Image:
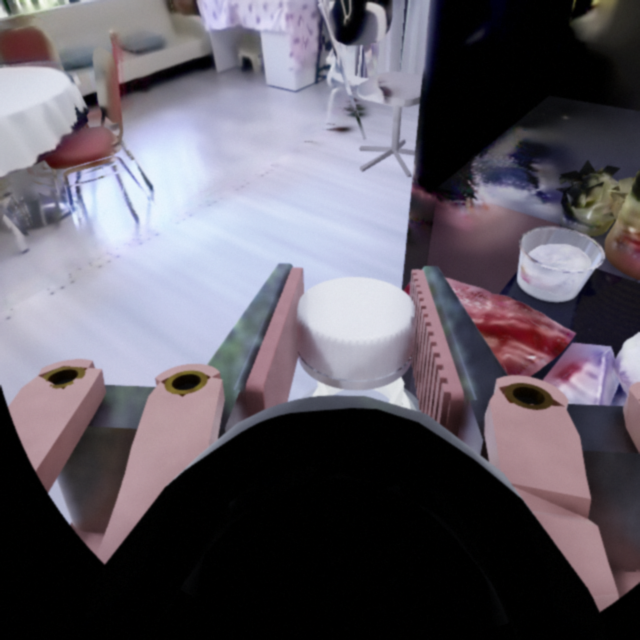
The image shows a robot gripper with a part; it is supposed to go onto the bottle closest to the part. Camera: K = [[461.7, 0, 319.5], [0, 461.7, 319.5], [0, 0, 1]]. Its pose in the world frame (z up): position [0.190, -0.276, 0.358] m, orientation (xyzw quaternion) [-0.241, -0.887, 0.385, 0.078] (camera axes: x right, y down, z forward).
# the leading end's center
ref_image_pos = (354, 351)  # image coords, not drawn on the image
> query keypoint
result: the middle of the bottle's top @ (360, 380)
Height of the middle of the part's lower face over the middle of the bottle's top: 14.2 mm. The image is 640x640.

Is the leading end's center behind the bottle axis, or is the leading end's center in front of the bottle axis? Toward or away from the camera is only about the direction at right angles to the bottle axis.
In front
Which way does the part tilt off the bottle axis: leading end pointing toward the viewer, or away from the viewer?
Toward
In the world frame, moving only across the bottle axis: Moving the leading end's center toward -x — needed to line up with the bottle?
Yes
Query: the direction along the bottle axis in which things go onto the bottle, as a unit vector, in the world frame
[0.00, 0.00, -1.00]
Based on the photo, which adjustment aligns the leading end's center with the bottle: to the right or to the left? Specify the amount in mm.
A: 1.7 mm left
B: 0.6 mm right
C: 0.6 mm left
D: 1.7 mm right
D
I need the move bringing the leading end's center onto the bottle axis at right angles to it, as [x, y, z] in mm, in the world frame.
[-2.3, -0.4, 0.0]
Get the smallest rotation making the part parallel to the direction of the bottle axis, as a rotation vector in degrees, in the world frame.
[-8, 6, 0]
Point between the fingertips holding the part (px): (355, 302)
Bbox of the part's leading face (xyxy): [297, 319, 411, 390]
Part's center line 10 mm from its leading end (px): (355, 320)
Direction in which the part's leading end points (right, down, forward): [0.02, 0.83, 0.56]
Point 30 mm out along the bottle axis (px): (361, 303)
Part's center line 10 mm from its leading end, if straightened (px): (354, 324)
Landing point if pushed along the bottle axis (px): (354, 384)
